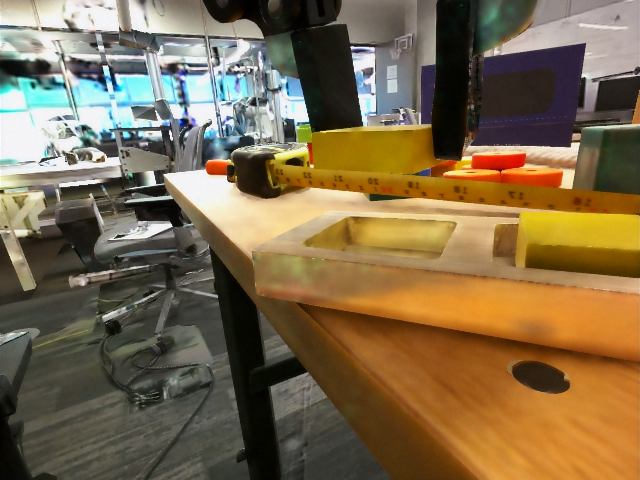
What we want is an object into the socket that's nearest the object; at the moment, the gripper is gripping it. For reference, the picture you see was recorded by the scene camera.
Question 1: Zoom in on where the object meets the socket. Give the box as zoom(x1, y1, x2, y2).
zoom(240, 20, 530, 310)
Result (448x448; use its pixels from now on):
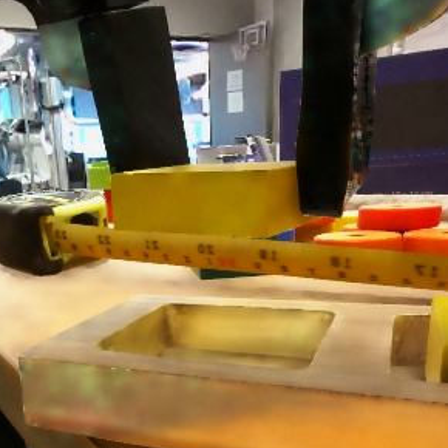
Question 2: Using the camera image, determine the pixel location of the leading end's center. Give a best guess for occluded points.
(219, 223)
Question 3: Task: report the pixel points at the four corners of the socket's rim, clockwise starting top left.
(87, 351), (166, 303), (337, 310), (307, 372)
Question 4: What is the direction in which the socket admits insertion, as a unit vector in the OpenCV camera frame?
[0.07, 0.95, 0.29]
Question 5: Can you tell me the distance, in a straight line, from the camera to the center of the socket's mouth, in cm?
11.1 cm
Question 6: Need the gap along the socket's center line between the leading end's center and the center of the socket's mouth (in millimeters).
21 mm
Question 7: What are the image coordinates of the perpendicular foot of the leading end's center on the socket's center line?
(218, 225)
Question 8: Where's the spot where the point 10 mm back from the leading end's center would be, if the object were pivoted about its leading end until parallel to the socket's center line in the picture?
(218, 169)
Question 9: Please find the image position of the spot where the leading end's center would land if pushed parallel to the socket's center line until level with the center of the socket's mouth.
(221, 326)
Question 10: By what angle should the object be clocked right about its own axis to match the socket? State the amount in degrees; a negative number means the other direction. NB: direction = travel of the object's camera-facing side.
12
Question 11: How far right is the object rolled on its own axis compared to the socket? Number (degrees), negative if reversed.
-12
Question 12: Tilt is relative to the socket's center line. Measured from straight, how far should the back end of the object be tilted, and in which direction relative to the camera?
3°, away from the camera
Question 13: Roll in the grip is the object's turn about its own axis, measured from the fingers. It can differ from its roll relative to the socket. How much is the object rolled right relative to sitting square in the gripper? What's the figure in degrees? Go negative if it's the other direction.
-4
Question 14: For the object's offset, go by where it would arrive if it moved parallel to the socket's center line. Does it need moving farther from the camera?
No.
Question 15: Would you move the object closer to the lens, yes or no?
Yes
